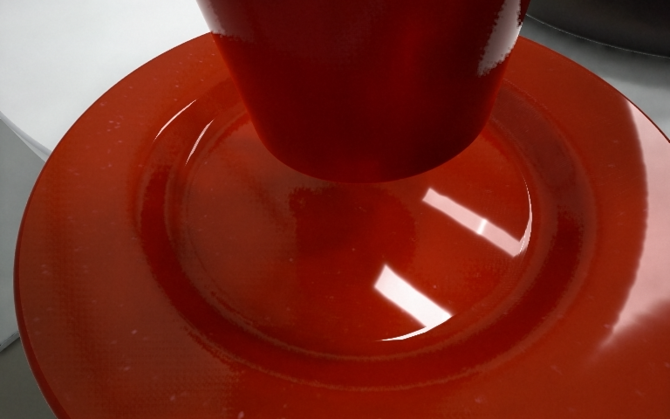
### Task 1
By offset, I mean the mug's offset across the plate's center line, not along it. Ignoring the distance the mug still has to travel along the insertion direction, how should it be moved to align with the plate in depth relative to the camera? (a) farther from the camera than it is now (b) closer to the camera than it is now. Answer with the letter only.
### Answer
a
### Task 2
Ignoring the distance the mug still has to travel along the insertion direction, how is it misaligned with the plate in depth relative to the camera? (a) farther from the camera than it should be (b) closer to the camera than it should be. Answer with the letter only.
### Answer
b
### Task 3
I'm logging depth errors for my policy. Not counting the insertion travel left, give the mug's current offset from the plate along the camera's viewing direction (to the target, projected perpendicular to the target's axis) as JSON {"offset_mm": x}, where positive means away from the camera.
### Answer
{"offset_mm": -10.7}
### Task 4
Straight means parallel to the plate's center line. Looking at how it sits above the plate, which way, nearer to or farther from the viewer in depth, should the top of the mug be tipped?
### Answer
Away from the viewer
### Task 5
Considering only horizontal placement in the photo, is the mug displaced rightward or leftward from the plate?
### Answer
It's displaced rightward.
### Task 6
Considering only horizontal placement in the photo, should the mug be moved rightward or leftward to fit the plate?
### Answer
It should be moved leftward.
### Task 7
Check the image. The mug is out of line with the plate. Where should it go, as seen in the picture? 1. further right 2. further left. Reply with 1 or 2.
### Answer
2
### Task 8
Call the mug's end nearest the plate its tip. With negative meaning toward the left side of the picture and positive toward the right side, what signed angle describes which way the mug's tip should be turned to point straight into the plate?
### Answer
-6°
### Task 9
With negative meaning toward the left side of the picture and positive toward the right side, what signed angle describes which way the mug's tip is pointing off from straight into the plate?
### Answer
+6°
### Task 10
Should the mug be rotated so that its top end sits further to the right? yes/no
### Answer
yes
